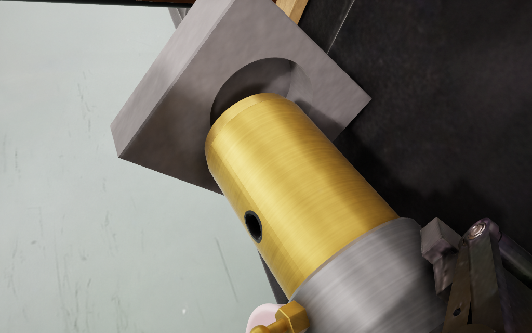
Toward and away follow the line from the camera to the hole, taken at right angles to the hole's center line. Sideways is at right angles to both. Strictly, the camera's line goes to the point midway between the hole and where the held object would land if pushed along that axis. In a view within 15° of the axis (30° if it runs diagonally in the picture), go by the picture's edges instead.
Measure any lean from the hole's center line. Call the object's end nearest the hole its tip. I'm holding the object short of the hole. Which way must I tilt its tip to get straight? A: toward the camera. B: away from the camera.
B

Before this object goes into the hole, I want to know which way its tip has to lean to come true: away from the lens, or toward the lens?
Away from the lens

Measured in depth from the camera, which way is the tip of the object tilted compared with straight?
Toward the camera

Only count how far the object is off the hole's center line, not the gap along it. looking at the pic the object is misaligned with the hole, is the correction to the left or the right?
to the right

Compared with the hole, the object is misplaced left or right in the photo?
Left
